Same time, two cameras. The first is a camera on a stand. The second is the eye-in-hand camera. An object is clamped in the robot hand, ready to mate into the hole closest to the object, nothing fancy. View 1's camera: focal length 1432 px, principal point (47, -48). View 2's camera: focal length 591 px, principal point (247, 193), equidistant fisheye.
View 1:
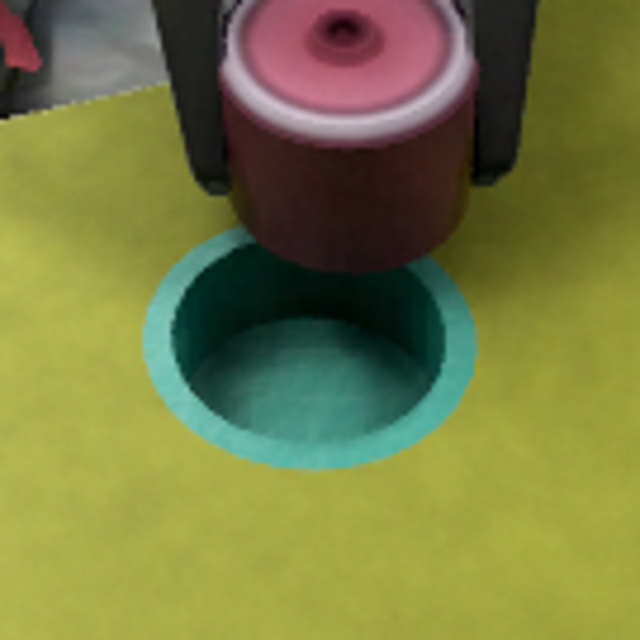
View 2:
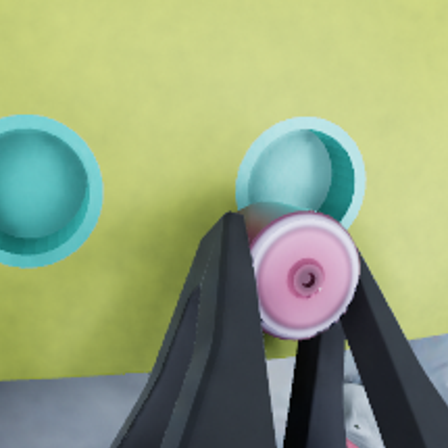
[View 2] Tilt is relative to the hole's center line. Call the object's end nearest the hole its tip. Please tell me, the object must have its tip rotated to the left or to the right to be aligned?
To the right.

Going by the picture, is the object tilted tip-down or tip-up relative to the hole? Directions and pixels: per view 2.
tip-down

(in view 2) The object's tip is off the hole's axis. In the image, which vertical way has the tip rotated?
Down

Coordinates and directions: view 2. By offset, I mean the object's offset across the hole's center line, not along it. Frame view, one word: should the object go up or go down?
up

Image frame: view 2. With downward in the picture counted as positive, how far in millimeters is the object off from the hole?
+14 mm

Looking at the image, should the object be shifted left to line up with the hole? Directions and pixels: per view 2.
No
